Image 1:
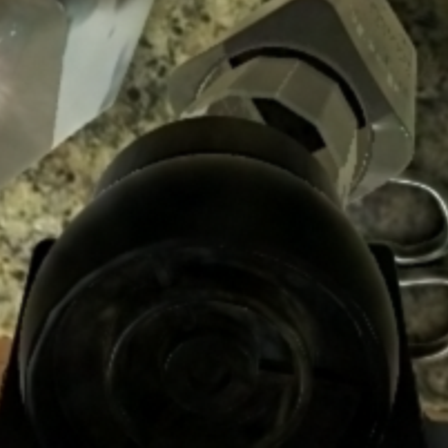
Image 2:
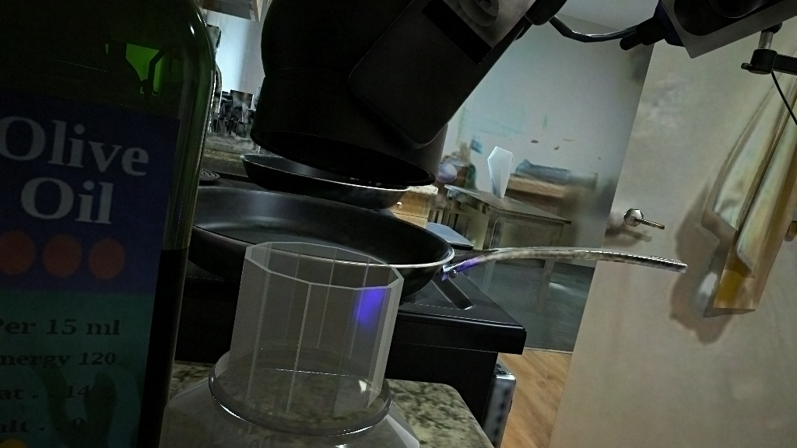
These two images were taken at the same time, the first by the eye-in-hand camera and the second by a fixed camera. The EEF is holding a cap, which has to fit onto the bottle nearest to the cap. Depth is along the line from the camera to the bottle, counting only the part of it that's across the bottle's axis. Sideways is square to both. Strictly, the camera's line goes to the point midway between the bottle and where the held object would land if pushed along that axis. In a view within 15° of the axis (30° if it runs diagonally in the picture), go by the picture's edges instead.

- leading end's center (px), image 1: (215,237)
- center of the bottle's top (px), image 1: (250,181)
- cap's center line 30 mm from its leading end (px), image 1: (209,351)
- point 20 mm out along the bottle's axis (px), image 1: (226,221)
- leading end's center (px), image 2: (344,161)
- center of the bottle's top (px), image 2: (325,263)
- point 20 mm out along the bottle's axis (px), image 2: (339,187)
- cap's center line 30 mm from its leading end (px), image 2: (370,48)
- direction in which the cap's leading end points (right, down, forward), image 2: [-0.21, 0.97, -0.09]
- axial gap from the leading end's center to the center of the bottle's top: 26.6 mm
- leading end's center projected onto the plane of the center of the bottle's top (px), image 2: (325,263)
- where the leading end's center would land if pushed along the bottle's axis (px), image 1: (248,181)
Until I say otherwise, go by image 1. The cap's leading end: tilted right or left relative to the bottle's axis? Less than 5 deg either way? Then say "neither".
left
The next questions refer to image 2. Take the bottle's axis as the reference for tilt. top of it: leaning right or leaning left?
right
